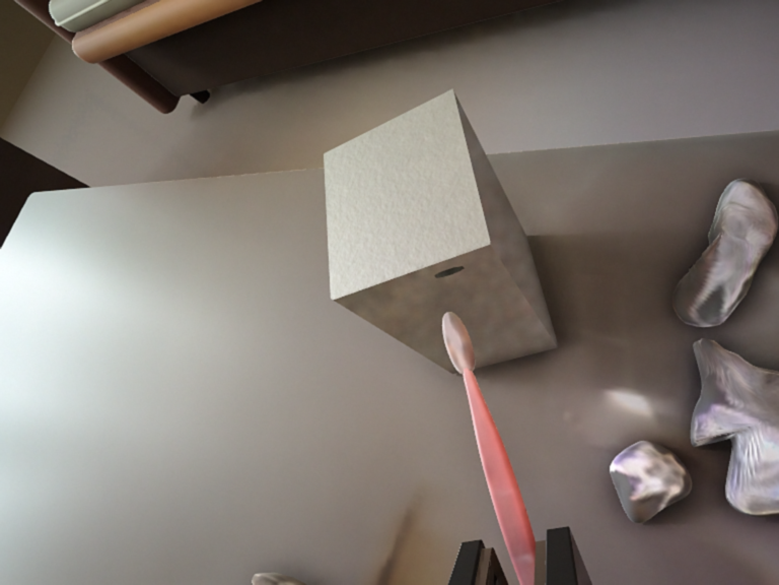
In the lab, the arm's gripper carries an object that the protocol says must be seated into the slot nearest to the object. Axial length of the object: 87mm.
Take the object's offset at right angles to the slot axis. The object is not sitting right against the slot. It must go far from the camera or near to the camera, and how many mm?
Near to the camera, by 8.2 mm.
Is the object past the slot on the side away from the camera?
Yes
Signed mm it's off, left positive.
2.1 mm
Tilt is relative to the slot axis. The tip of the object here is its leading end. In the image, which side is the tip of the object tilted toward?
Left
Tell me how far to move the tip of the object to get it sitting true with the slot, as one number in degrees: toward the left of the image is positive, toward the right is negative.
-7°
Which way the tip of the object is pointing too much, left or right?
It points too much to the left.
